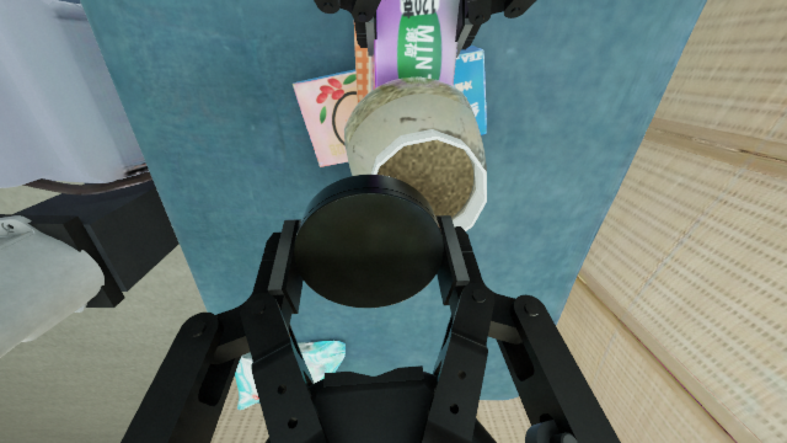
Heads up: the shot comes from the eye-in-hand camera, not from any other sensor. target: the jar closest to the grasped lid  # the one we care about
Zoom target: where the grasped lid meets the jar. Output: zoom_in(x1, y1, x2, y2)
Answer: zoom_in(160, 30, 540, 410)
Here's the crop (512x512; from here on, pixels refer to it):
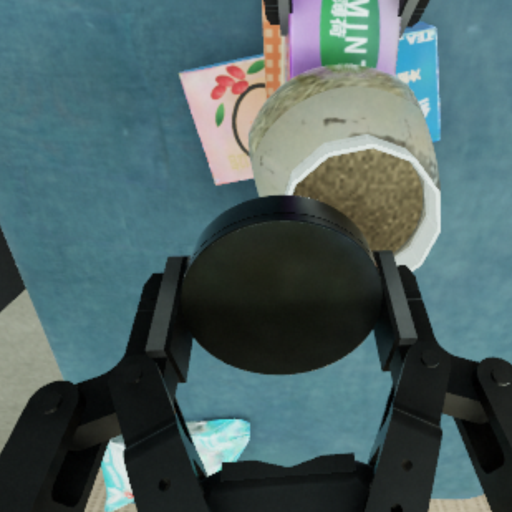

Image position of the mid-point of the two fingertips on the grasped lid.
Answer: (283, 270)

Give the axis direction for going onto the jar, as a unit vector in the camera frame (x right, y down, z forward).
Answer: [-0.04, -0.50, 0.87]

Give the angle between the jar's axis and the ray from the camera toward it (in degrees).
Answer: 27

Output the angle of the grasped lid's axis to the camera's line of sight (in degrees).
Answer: 37

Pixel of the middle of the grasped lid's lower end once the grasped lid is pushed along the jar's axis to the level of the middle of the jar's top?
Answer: (284, 267)

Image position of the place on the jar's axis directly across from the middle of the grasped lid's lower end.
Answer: (364, 236)

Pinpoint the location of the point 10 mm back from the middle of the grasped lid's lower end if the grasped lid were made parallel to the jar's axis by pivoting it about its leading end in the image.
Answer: (282, 294)

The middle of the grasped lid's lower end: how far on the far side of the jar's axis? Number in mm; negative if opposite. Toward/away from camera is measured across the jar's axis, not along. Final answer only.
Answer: +13

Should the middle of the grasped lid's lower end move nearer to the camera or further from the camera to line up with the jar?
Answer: nearer

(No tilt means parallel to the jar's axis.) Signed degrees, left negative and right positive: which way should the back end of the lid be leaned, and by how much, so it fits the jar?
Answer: -3°

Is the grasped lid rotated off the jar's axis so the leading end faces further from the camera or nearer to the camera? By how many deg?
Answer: 4° nearer

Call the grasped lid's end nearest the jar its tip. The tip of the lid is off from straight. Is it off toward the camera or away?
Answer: toward

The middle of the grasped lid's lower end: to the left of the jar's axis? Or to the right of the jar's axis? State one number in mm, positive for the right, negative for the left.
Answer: -30

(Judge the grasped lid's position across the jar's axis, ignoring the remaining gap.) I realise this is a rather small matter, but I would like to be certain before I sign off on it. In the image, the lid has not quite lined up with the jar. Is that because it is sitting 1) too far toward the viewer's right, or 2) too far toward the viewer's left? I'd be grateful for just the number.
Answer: 2
